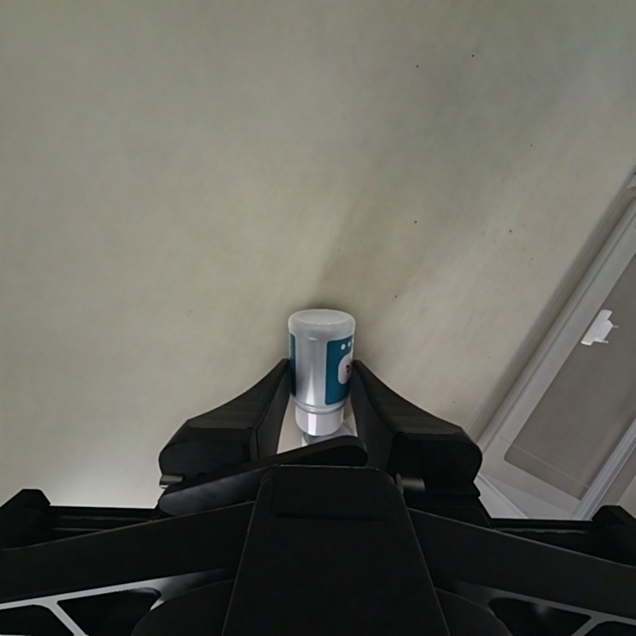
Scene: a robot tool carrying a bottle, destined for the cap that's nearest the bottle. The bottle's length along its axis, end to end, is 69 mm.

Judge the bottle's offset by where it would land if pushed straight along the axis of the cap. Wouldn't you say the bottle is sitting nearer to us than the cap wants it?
Yes
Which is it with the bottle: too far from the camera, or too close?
Too close to the camera, 1.8 mm.
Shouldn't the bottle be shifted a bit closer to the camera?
No
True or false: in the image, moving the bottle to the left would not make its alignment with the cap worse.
False
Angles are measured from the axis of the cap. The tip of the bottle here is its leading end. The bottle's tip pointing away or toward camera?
away
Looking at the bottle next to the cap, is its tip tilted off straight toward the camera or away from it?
Its tip is tilted off away from the camera.
